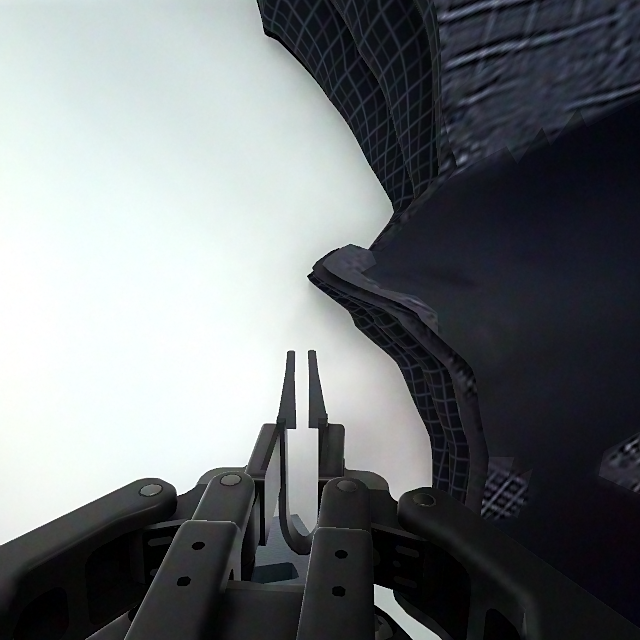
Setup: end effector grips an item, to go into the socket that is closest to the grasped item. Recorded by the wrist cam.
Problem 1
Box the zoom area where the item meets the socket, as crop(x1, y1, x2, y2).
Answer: crop(160, 330, 470, 640)
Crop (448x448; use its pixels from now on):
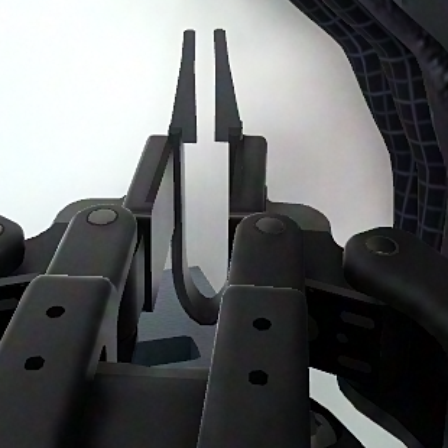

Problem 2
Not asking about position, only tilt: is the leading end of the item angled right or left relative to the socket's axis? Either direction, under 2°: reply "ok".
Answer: ok

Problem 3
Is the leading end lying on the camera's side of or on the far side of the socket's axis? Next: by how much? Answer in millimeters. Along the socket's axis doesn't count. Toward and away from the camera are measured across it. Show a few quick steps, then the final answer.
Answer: Leading end at (207, 316), socket at (152, 352)
Gap along the axis ≈ 6.3 mm
Pushed straight in, it lands at (208, 341)
Its miss has a component of 8.2 px away from the camera
Scale that way ≈ 1.91 px/mm
Offset = 8.2 / 1.91 = 4.3 mm
Final answer: 4.3 mm to the far side

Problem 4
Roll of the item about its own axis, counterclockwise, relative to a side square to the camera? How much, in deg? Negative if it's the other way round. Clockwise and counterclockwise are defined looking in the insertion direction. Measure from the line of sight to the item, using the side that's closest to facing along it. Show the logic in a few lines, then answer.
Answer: Across its leading end, its midline runs from (194, 315) to (221, 317)
Square to the camera, that would run from (193, 316) to (221, 315)
So it's rolled about 6° clockwise
Final answer: -6

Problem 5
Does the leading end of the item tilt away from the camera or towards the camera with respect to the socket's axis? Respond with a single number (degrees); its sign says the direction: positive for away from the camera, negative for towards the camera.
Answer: 19

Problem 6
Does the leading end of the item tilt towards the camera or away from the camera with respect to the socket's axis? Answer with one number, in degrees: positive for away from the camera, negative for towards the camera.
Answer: 19

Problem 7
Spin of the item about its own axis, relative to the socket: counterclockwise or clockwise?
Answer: clockwise

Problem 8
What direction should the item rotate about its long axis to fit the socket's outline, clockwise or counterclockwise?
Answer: counterclockwise
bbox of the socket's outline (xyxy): [103, 334, 203, 372]
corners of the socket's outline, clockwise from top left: (103, 346), (191, 334), (203, 358), (109, 372)
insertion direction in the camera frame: [0.01, 1.00, -0.06]
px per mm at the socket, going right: 4.1
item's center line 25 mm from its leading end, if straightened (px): (207, 216)
